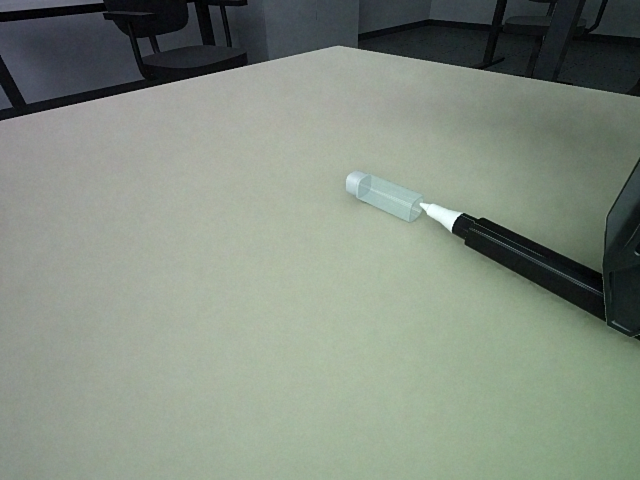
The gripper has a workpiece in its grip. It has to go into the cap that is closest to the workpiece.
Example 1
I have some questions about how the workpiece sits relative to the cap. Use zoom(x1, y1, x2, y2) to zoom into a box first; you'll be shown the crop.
zoom(390, 170, 500, 280)
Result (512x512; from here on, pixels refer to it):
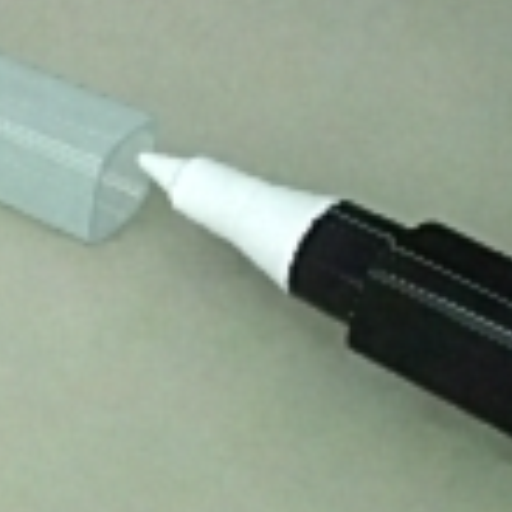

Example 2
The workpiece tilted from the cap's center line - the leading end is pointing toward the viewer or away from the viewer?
Away

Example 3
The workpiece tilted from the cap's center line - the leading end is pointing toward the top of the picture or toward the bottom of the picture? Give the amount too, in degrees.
Up, 4 degrees

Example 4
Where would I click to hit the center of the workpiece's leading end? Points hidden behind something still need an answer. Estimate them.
(138, 156)

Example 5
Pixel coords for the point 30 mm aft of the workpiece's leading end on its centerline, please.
(473, 327)

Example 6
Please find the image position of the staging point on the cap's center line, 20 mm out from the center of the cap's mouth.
(347, 275)

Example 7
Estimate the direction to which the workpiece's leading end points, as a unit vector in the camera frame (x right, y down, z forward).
[-0.62, -0.47, 0.63]

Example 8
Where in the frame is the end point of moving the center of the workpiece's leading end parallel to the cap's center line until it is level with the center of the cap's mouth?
(123, 149)

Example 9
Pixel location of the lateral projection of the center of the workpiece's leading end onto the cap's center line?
(139, 186)
